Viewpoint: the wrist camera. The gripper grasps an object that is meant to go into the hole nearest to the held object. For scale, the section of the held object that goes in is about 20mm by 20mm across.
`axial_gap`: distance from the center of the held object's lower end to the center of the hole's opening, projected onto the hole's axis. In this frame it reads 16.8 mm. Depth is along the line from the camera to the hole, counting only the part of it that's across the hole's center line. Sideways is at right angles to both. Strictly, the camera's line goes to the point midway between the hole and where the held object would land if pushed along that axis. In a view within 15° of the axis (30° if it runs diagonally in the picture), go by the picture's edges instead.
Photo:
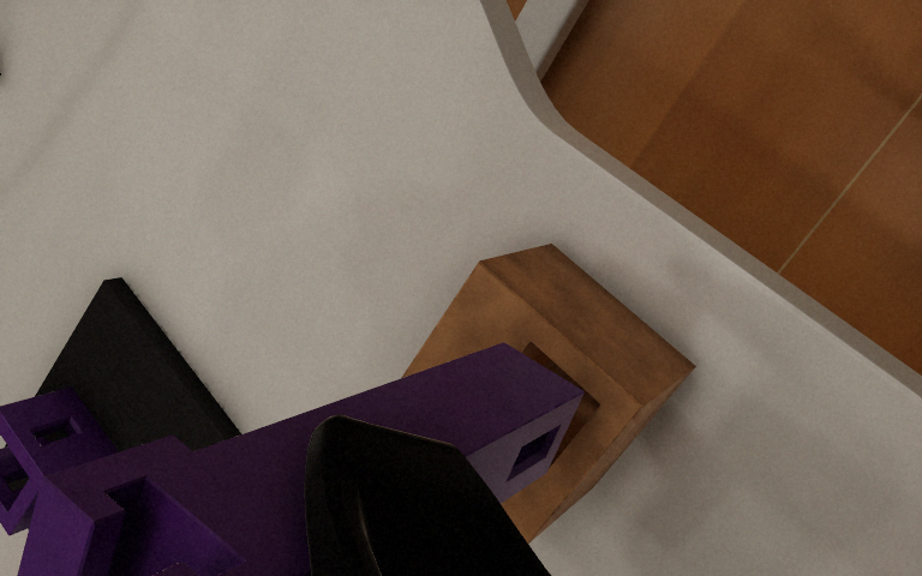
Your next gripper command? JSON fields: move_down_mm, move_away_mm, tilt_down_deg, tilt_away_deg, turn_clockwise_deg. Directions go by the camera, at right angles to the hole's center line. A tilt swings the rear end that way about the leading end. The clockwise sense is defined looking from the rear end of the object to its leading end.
{"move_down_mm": 1.2, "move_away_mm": 7.3, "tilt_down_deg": 2, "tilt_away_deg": 0, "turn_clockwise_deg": 12}

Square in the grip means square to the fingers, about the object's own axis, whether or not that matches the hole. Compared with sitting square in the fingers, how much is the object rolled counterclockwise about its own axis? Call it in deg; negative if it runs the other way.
14.4

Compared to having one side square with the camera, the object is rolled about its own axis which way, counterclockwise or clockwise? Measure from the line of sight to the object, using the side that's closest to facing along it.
Counterclockwise
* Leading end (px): (528, 405)
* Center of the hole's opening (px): (539, 405)
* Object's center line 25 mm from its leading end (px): (467, 436)
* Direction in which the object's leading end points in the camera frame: [0.51, -0.11, 0.85]
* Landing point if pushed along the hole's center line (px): (561, 386)
